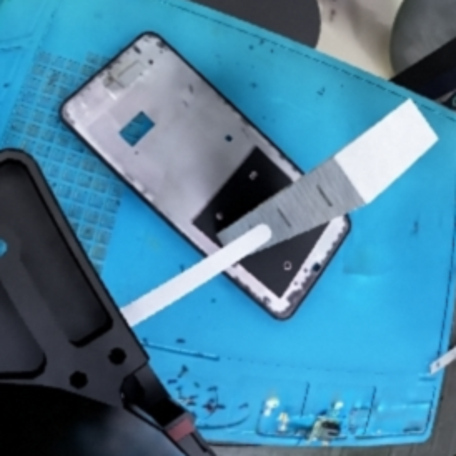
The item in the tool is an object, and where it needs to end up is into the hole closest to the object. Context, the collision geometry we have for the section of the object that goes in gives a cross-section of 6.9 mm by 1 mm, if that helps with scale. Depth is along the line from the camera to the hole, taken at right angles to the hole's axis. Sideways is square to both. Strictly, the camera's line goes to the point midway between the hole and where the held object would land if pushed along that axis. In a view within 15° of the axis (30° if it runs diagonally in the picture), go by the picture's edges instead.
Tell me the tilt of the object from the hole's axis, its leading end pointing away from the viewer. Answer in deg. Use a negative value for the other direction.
-3.2
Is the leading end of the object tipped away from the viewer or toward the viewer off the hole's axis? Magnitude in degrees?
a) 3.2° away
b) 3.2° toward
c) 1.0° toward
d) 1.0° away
b
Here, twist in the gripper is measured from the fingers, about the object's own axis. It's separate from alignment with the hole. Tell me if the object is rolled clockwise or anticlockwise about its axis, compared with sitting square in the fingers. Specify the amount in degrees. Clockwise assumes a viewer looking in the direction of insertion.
Hard to tell from this view: probably between 28.0° clockwise and 13.0° anticlockwise. A closer look or another angle would help.
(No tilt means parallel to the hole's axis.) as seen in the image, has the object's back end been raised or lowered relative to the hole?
it's been raised.
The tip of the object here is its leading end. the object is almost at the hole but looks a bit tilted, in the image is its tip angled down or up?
its tip is angled down.
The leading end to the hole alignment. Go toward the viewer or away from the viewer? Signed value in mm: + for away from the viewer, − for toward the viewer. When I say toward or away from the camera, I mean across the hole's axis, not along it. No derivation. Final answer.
-3.4
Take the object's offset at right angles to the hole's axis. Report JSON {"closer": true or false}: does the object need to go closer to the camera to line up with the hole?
{"closer": true}
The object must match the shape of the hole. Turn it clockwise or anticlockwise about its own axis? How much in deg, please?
Can't tell exactly from this view: probably between 2.0° clockwise and 39.0° anticlockwise. A closer look or another angle would help.
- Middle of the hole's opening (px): [283, 217]
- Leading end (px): [269, 228]
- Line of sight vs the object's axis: 68.8°
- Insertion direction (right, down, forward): [0.81, -0.44, 0.40]
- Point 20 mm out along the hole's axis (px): [241, 247]
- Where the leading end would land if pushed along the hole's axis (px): [280, 220]
